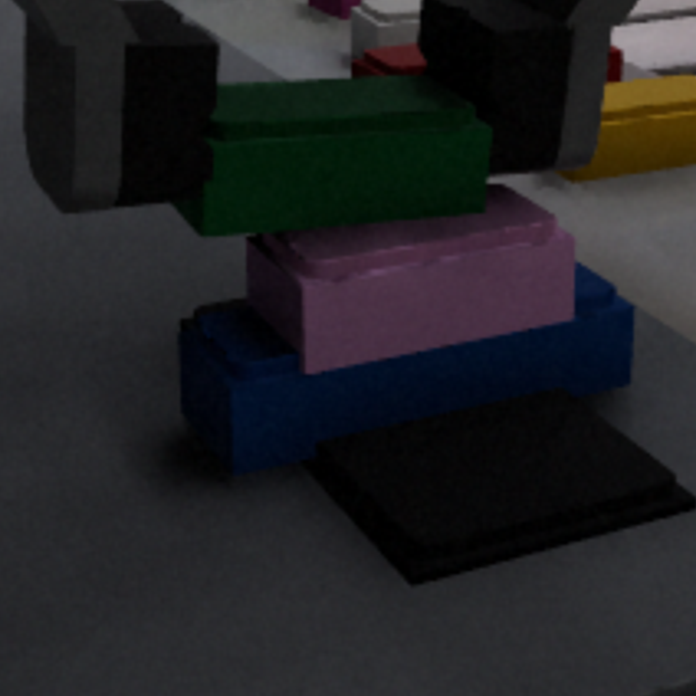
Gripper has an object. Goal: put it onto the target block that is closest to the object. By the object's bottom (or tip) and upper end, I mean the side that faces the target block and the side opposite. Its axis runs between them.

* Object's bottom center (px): (320, 199)
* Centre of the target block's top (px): (411, 219)
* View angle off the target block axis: 69.5 degrees
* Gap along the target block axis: 1.4 mm
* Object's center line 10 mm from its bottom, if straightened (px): (319, 111)

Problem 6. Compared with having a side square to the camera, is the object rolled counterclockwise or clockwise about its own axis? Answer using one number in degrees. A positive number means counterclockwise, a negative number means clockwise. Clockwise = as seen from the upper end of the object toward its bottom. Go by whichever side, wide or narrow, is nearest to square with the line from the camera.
22.8

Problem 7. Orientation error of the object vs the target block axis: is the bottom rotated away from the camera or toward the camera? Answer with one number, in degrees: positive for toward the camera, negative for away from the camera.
0.3

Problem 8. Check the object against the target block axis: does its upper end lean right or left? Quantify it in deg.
3.8 degrees right

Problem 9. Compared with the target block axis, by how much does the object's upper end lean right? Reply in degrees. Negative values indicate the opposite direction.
3.8

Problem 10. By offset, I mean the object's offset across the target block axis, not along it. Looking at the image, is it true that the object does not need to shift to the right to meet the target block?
No

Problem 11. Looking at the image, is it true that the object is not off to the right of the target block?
Yes
